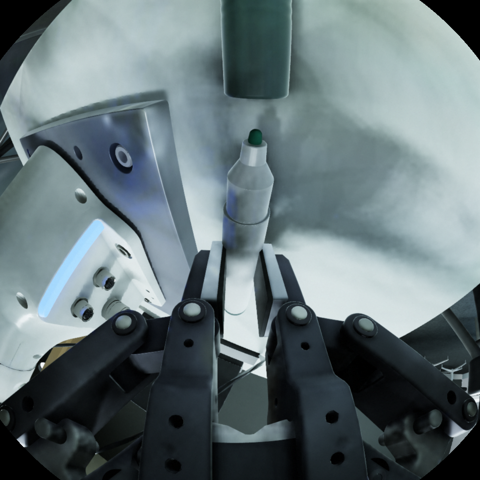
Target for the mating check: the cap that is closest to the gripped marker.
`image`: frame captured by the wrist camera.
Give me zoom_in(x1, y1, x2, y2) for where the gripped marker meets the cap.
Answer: zoom_in(130, 30, 310, 210)
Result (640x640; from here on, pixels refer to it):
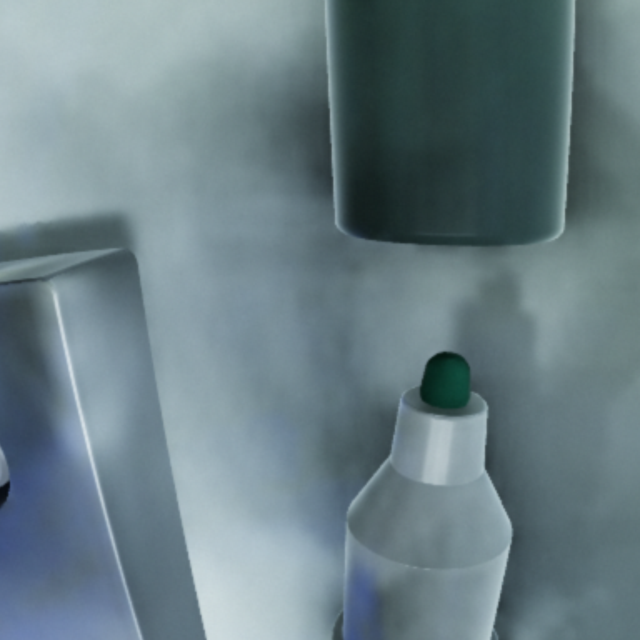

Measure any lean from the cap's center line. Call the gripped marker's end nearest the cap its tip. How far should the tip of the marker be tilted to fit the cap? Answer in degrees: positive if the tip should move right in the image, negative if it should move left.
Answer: -5°

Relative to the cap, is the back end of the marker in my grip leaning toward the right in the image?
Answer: No

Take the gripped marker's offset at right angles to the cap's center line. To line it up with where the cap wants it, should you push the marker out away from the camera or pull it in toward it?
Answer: Push out

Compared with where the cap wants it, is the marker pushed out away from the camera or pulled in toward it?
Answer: Pulled in
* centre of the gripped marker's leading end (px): [449, 354]
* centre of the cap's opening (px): [449, 227]
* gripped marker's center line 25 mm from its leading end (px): [420, 596]
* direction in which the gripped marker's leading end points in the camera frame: [0.07, -0.63, -0.77]
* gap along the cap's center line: 10 mm
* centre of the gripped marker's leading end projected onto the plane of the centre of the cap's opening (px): [452, 232]
